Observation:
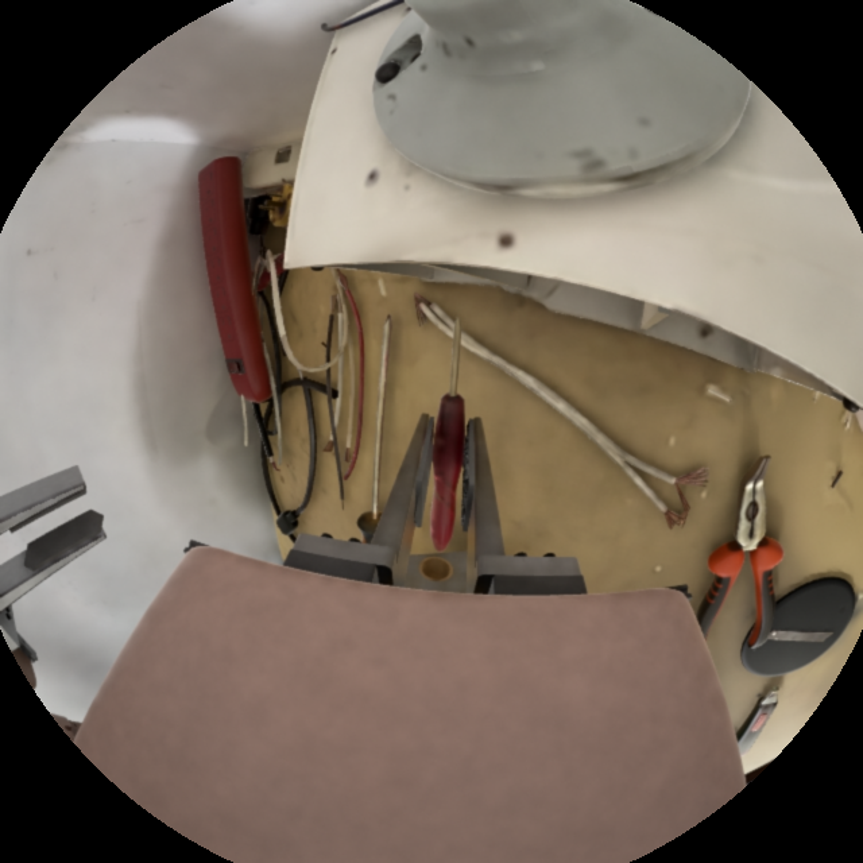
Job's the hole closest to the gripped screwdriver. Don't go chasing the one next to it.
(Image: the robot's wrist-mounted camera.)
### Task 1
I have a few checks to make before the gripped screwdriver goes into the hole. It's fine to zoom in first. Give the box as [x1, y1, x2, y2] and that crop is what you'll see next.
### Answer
[360, 470, 500, 610]
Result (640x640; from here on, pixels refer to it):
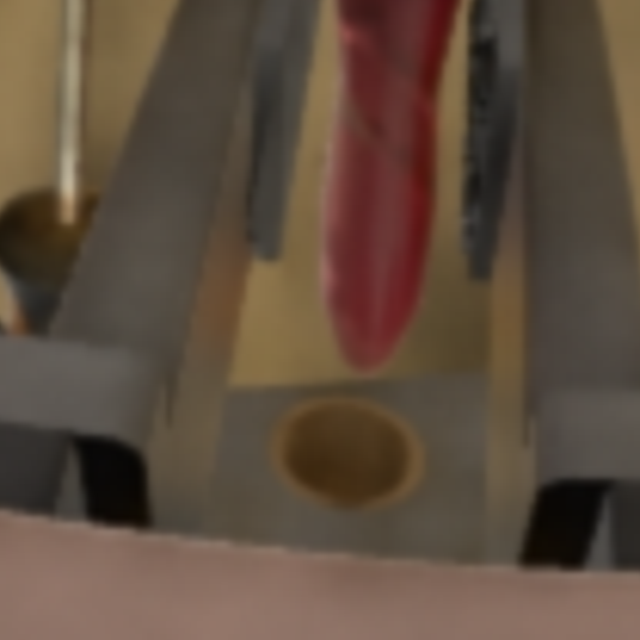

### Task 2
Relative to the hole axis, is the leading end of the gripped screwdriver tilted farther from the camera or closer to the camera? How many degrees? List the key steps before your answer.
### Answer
Leading end at (365, 365)
50 mm back along its center line: (386, 108)
If it were straight, that would be at (420, 70)
The difference has a component of 37.7 px closer to the camera
At about 4.52 px/mm, that's 37.7 / 4.52 = 8.3 mm
Its rear end leans asin(8.3 / 50) = 10° that way, so its leading end points farther from the camera
=> 10° farther

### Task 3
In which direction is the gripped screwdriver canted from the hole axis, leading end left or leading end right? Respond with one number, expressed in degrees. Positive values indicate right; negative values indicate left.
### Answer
+4

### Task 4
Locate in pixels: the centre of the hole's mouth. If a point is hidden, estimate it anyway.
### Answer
(346, 452)

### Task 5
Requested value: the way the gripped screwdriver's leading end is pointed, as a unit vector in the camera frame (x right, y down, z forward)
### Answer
[-0.03, 0.85, 0.53]

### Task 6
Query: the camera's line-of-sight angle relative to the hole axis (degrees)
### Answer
43

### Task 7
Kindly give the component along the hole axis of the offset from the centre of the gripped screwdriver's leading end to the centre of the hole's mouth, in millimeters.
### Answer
18.3

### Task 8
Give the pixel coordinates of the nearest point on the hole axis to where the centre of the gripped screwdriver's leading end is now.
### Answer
(363, 365)

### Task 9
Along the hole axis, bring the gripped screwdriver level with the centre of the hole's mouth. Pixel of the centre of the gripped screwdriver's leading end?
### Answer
(348, 452)

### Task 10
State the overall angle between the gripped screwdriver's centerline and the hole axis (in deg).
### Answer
10
